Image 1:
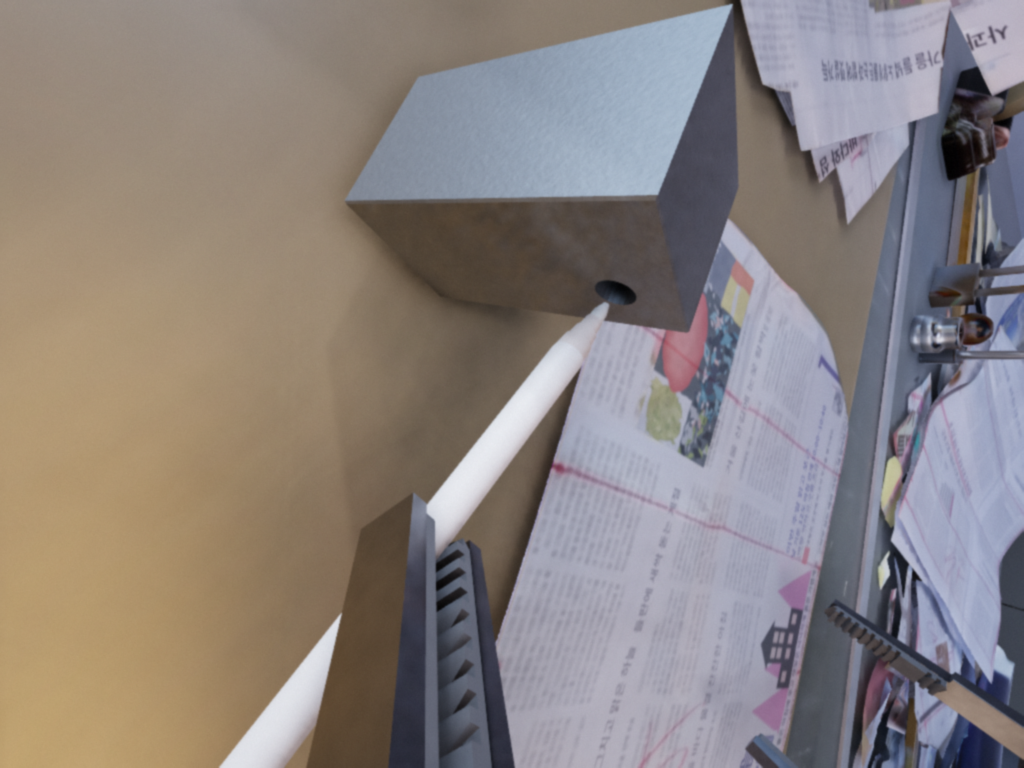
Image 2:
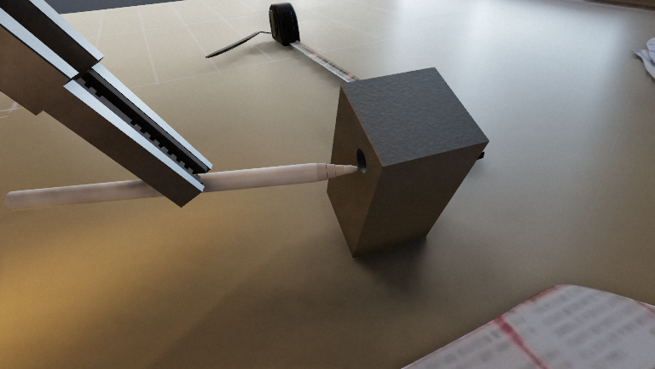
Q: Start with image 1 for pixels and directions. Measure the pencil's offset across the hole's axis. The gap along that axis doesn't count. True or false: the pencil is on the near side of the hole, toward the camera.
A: False

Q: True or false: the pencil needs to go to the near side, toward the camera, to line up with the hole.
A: True

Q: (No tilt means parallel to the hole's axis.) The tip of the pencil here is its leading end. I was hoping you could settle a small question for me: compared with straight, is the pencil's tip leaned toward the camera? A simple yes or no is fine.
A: No

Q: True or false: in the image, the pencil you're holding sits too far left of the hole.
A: True

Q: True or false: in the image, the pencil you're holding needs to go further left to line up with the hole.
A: False

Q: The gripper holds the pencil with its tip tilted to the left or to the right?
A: The tip is tilted to the right.
